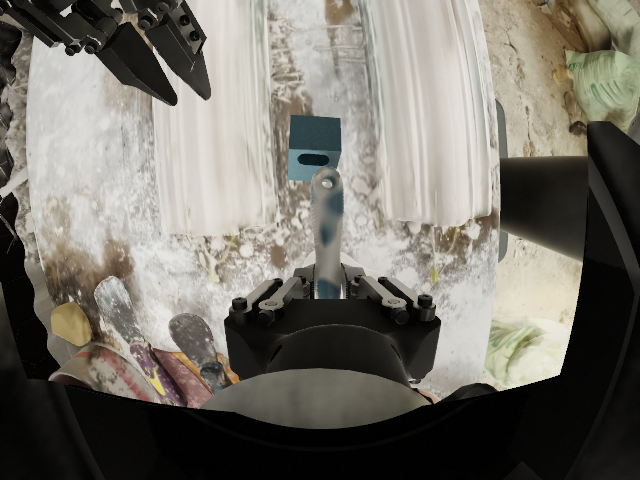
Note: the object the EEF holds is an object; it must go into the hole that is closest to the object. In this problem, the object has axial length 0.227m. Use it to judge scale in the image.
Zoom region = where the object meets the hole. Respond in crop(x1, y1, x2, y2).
crop(210, 100, 420, 310)
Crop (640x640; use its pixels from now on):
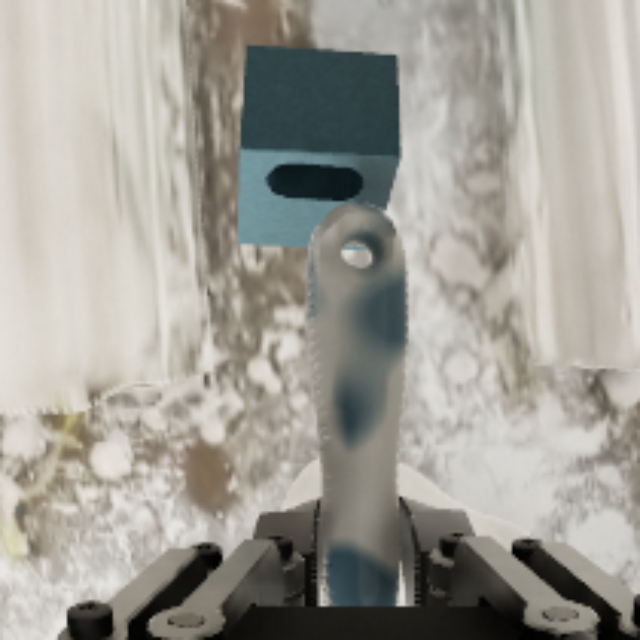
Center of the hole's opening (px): (314, 182)

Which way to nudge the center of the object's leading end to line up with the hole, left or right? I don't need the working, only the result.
Left

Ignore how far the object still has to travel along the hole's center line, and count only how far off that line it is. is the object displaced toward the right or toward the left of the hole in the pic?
toward the right
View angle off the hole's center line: 56°
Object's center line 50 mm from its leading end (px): (361, 392)

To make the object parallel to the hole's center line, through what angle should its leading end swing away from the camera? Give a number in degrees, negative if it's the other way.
8

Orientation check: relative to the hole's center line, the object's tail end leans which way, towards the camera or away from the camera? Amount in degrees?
Away, 8°
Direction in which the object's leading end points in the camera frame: [-0.02, -0.98, 0.20]

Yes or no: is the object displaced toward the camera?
Yes
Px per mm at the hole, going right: 3.7
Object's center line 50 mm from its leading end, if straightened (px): (357, 384)
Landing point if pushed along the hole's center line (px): (356, 176)
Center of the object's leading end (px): (356, 206)
